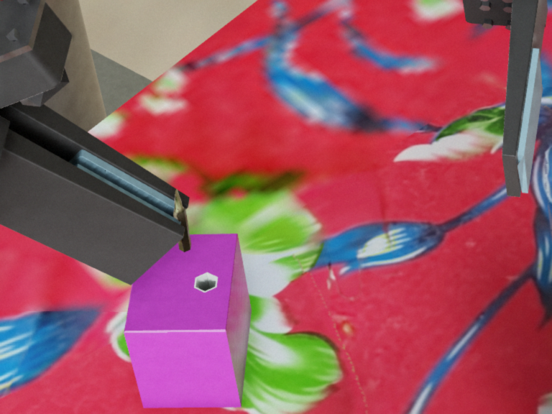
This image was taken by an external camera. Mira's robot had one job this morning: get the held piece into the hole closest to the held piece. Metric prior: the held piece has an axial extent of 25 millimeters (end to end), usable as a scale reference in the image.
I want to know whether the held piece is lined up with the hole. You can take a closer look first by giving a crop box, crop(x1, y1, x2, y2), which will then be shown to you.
crop(110, 180, 260, 330)
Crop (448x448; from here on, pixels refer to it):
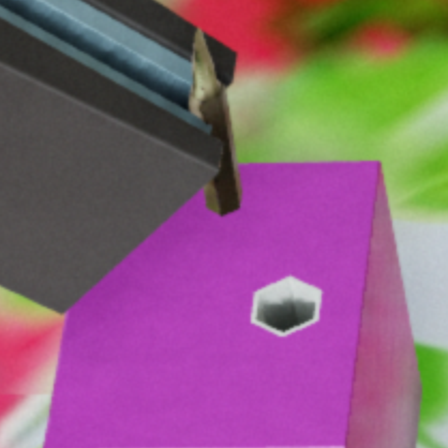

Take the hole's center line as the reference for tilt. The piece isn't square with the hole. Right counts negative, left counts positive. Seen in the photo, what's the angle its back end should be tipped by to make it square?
1.9°

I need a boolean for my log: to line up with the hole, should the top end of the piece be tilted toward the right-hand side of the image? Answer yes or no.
no

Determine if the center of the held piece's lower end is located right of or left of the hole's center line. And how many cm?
Left, 0.41 cm

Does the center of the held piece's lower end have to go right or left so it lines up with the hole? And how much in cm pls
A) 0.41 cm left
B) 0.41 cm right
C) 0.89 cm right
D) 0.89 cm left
B

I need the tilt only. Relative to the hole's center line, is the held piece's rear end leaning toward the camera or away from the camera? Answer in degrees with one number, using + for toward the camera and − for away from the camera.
-0.3

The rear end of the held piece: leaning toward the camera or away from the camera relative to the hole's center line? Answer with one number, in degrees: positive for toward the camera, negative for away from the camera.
-0.3
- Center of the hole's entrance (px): [286, 306]
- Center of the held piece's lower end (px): [224, 202]
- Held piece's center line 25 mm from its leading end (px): [197, 36]
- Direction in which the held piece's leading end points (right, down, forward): [0.08, 0.70, 0.71]
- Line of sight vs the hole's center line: 42.2°
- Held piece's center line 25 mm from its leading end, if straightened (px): [190, 39]
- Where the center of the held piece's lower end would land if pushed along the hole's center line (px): [247, 309]
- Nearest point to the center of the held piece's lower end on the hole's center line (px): [264, 199]
